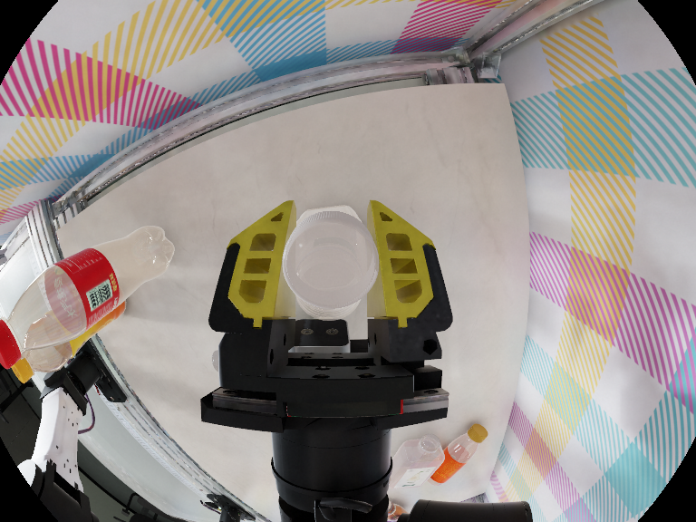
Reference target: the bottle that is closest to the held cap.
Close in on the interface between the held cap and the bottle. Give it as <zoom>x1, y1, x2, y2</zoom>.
<zoom>240, 90, 520, 370</zoom>
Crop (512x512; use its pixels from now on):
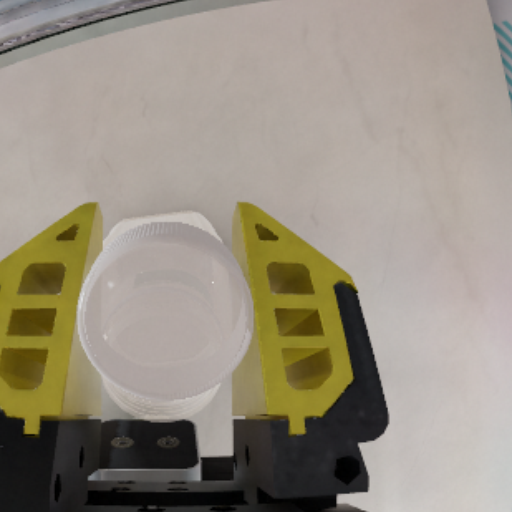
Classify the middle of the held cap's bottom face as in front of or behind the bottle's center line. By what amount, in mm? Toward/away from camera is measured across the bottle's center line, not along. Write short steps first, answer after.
Leading end at [166, 301], bottle at [161, 369]
Gap along the axis ≈ 12.1 mm
Pushed straight on, it lands at [166, 288]
Its miss has a component of 80.8 px toward the viewer
Scale that way ≈ 3.37 px/mm
Offset = 80.8 / 3.37 = 24.0 mm
=> 24.0 mm in front
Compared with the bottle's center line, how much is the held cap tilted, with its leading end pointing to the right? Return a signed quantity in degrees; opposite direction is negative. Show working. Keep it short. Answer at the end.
Leading end at [166, 301]
10 mm back along its center line: [165, 315]
If it were straight, that would be at [166, 313]
The difference has a component of 0.5 px to the left
At about 4.37 px/mm, that's 0.5 / 4.37 = 0.1 mm
Its tail end leans asin(0.1 / 10) = 1° that way, so its leading end points to the right
=> +1
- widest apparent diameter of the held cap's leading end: 161 px
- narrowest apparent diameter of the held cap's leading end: 152 px
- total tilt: 3°
